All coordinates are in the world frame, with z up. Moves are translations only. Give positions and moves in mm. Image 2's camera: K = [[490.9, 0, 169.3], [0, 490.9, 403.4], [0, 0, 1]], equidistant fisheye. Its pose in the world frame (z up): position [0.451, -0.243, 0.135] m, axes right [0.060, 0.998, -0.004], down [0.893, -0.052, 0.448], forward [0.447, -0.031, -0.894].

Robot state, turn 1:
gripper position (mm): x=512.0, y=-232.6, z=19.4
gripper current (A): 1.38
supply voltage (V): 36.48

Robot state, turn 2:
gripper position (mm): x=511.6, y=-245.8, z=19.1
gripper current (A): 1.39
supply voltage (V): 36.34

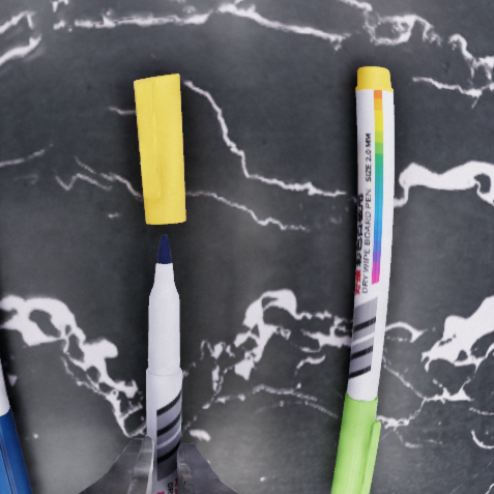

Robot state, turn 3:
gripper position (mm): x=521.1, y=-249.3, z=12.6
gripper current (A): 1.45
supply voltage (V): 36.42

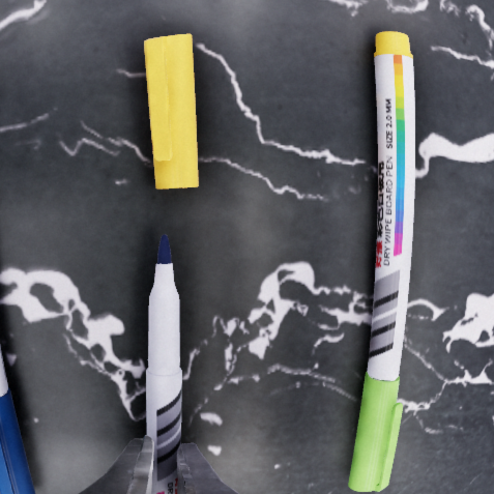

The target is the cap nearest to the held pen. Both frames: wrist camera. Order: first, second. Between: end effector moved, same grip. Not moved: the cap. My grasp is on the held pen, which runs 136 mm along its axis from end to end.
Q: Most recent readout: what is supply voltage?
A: 36.42 V
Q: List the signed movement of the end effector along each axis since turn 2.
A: x=9.5, y=-3.5, z=-6.5
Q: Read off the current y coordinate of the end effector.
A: -249.3 mm
